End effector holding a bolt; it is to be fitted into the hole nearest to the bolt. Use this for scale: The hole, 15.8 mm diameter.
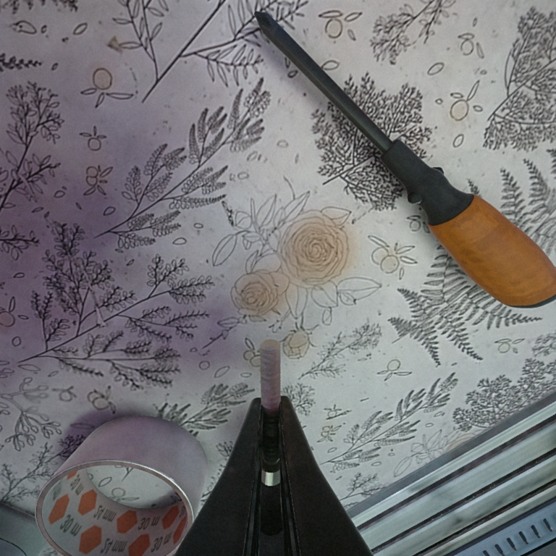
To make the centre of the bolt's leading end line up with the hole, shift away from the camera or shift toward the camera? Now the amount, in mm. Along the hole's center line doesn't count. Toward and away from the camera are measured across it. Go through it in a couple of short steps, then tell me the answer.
Leading end at (271, 469), hole at (271, 508)
Gap along the axis ≈ 14.5 mm
Pushed straight in, it lands at (272, 493)
Its miss has a component of 15.6 px away from the camera
Scale that way ≈ 2.87 px/mm
Offset = 15.6 / 2.87 = 5.4 mm
So: 5.4 mm toward

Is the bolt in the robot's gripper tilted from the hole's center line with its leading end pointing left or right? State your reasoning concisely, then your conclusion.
Leading end at (271, 469)
50 mm back along its center line: (270, 372)
If it were straight, that would be at (267, 372)
The difference has a component of 3.3 px right
At about 2.47 px/mm, that's 3.3 / 2.47 = 1.3 mm
Its tail end leans asin(1.3 / 50) = 1° that way, so its leading end points left
So: Left

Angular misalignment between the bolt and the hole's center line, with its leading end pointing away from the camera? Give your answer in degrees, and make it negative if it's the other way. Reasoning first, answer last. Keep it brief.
Leading end at (271, 469)
50 mm back along its center line: (270, 372)
If it were straight, that would be at (267, 372)
The difference has a component of 0.3 px away from the camera
At about 1.66 px/mm, that's 0.3 / 1.66 = 0.2 mm
Its tail end leans asin(0.2 / 50) = 0° that way
So: 0

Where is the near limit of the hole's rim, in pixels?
(272, 535)

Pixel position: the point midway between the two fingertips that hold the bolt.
(271, 409)

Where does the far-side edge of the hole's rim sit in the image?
(270, 486)

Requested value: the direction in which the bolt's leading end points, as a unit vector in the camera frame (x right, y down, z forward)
[0.00, 0.98, 0.20]
